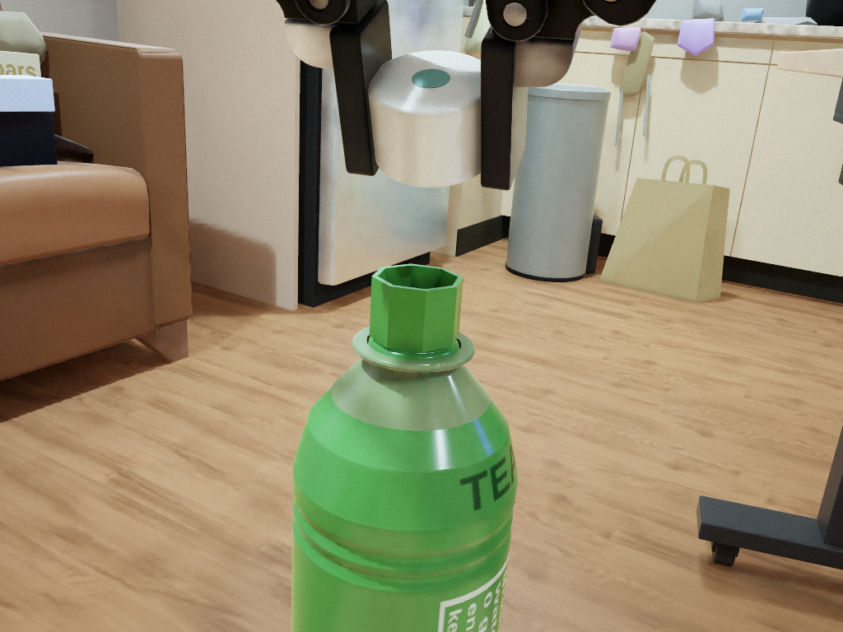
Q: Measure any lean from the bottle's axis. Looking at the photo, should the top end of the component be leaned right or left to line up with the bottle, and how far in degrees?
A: Right, 6°
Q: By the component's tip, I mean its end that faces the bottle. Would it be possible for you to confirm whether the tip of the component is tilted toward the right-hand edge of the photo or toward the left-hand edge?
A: It is tilted toward the right-hand edge.
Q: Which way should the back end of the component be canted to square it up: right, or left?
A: It should be canted right.
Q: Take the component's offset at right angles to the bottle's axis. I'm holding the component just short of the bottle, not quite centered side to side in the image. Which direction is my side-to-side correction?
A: Leftward.
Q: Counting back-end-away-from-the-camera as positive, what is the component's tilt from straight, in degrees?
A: -26 degrees
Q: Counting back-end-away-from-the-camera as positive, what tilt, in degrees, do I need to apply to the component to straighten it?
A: 26 degrees
